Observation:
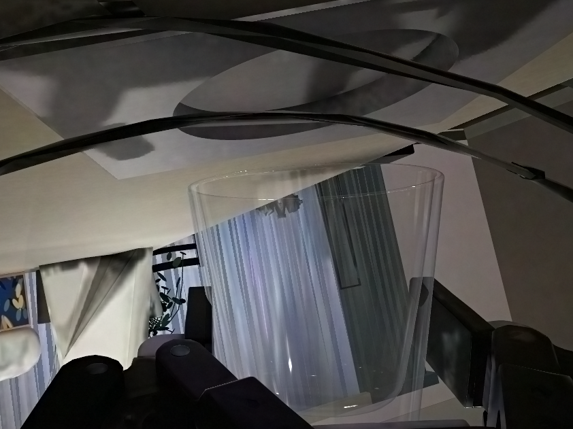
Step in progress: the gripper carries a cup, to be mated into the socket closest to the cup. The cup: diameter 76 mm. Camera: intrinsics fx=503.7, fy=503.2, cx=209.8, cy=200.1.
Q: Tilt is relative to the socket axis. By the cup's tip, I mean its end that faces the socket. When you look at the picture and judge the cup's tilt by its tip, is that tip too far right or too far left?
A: The tip is too far right.
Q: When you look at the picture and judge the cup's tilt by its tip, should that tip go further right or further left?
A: The tip should go further left.
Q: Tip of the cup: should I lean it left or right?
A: Left.
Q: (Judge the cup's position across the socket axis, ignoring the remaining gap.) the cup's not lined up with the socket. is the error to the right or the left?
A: to the left
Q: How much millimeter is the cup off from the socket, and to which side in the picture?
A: 4.9 mm to the left
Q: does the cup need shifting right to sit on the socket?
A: yes
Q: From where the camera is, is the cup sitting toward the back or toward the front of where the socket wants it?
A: back
